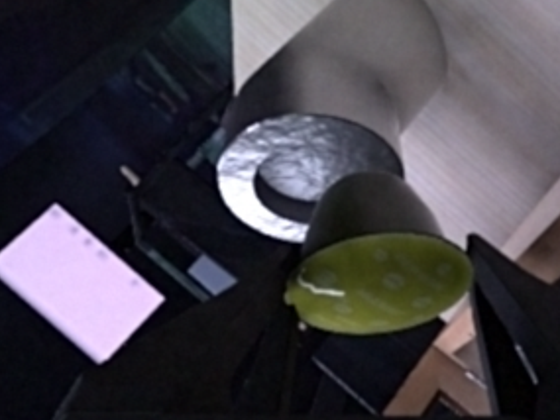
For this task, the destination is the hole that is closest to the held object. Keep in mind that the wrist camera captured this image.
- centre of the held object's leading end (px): [365, 198]
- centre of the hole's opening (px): [312, 188]
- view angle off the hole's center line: 47.6°
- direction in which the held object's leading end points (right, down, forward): [-0.08, -0.76, 0.65]
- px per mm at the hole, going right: 2.6
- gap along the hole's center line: 17.8 mm
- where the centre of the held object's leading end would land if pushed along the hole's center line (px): [363, 161]

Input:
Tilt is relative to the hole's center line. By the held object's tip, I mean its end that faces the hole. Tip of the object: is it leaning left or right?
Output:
Left.

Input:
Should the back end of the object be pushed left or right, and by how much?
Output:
Left, 3.8°

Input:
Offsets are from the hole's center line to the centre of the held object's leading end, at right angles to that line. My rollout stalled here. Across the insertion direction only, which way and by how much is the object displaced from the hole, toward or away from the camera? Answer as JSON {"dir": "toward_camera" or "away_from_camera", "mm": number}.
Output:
{"dir": "toward_camera", "mm": 14.3}

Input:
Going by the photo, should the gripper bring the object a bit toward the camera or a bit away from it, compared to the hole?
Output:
A bit away from the camera, 14.3 mm.
